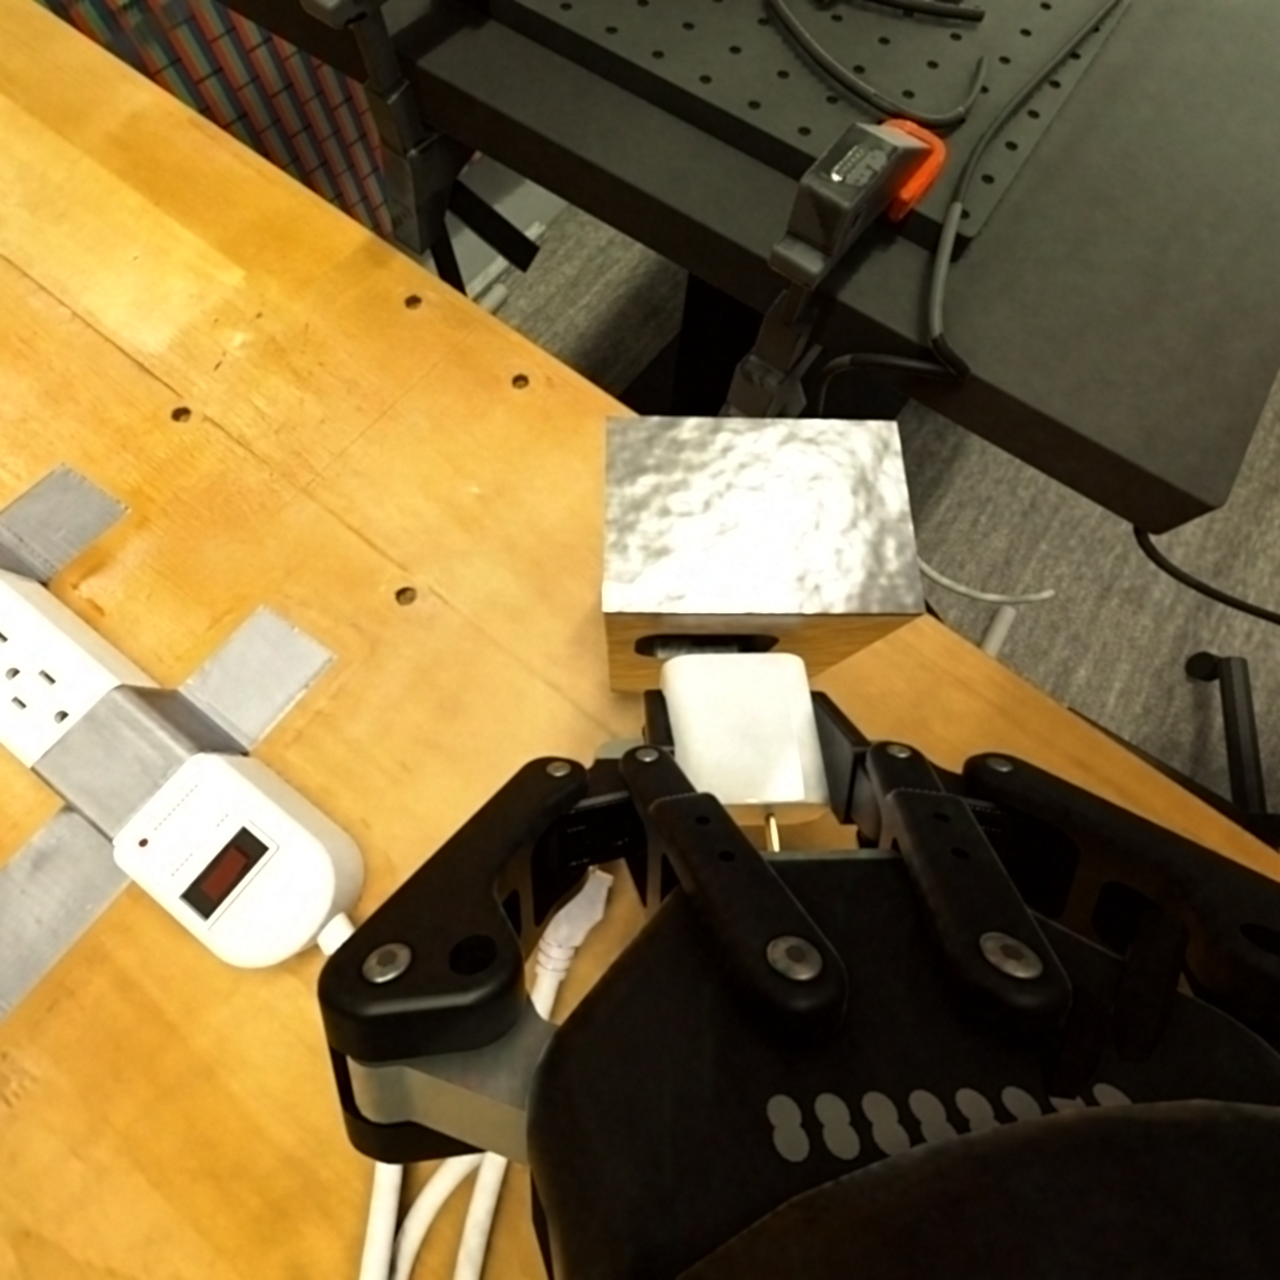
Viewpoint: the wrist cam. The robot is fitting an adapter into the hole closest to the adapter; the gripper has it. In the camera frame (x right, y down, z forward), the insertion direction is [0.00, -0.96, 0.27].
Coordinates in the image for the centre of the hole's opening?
[704, 646]
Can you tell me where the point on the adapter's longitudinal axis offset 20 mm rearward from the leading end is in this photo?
[736, 737]
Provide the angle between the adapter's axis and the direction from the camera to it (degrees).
65
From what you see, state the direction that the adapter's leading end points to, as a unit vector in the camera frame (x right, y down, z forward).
[-0.02, -0.87, 0.49]
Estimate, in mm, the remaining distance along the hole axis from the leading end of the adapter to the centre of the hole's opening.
9 mm
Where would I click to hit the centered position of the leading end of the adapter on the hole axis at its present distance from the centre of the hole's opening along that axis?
[705, 675]
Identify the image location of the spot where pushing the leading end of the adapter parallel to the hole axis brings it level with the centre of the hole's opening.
[727, 645]
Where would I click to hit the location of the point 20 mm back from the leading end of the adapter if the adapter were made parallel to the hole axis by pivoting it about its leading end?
[732, 740]
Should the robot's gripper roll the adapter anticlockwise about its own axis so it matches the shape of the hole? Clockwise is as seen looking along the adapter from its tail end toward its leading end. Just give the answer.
No
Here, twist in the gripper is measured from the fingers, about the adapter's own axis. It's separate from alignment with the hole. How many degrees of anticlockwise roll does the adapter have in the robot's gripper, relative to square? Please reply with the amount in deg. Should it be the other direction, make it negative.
1
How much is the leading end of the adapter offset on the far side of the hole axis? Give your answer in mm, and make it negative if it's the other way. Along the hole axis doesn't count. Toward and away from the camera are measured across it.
0
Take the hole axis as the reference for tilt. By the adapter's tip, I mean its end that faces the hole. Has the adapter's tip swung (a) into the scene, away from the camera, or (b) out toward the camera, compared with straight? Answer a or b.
a
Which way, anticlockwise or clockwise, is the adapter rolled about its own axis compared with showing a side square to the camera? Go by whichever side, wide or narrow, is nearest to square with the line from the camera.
Clockwise
